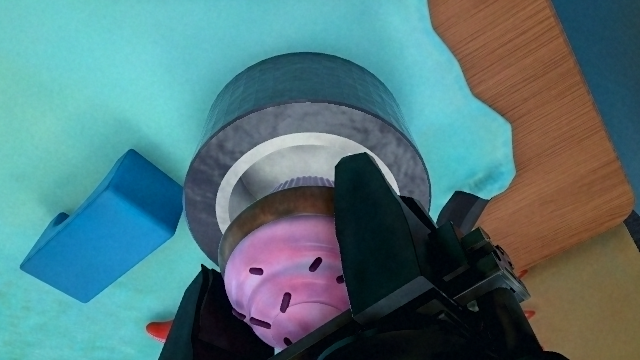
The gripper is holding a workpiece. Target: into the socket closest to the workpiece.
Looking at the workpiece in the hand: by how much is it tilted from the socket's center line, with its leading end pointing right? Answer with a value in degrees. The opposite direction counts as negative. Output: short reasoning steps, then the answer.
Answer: Leading end at (309, 212)
30 mm back along its center line: (310, 280)
If it were straight, that would be at (312, 282)
The difference has a component of 1.6 px left
At about 3.67 px/mm, that's 1.6 / 3.67 = 0.4 mm
Its rear end leans asin(0.4 / 30) = 1° that way, so its leading end points right
=> 1
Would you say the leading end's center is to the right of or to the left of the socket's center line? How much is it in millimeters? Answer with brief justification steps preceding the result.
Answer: Leading end at (309, 212), socket at (308, 213)
Gap along the axis ≈ 2.9 mm
Pushed straight in, it lands at (309, 207)
Its miss has a component of 0.8 px right
Scale that way ≈ 2.98 px/mm
Offset = 0.8 / 2.98 = 0.3 mm
=> Right, 0.3 mm
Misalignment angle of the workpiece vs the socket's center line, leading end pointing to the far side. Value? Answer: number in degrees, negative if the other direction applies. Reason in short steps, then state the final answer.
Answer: Leading end at (309, 212)
30 mm back along its center line: (310, 280)
If it were straight, that would be at (312, 282)
The difference has a component of 1.9 px to the near side
At about 2.51 px/mm, that's 1.9 / 2.51 = 0.8 mm
Its rear end leans asin(0.8 / 30) = 2° that way, so its leading end points to the far side
=> 2
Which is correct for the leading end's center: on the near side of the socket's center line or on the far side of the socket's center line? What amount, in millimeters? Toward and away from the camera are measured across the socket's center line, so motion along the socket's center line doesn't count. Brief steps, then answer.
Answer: Leading end at (309, 212), socket at (308, 213)
Gap along the axis ≈ 2.9 mm
Pushed straight in, it lands at (309, 207)
Its miss has a component of 6.4 px to the near side
Scale that way ≈ 2.31 px/mm
Offset = 6.4 / 2.31 = 2.8 mm
=> Near side, 2.8 mm
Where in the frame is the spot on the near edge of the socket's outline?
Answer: (305, 144)
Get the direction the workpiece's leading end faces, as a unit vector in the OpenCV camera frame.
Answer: [-0.03, -0.56, 0.83]
